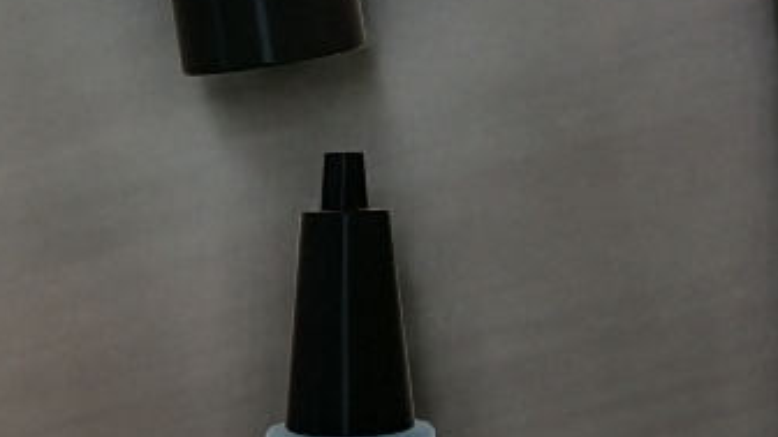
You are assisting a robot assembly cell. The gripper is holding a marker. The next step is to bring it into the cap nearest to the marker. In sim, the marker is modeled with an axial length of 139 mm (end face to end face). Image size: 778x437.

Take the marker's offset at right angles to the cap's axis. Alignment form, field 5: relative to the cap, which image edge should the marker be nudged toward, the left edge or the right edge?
Left edge
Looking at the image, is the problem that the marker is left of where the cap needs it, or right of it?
It's right of it.
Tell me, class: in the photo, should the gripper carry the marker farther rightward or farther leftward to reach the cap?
It should carry it farther leftward.
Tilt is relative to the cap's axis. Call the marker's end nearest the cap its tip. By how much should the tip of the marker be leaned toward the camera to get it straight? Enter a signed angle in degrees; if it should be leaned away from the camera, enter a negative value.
6.9°
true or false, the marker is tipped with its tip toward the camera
false
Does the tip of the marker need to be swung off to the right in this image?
No.
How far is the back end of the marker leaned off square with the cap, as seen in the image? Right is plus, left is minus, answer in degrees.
-7.8°
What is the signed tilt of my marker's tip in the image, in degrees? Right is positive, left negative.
7.8°
